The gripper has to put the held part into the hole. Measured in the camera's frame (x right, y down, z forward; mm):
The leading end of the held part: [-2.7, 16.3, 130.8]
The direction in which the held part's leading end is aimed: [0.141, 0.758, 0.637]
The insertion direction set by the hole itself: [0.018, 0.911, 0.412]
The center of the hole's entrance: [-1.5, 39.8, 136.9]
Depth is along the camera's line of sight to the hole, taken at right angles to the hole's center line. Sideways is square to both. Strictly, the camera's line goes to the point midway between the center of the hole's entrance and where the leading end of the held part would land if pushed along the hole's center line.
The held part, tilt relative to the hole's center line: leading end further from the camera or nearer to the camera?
further
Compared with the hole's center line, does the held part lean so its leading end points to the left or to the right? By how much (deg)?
7.6 degrees right
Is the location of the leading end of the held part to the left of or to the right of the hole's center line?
left
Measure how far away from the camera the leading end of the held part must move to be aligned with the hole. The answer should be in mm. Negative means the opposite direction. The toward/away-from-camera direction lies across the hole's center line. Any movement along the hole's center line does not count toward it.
-4
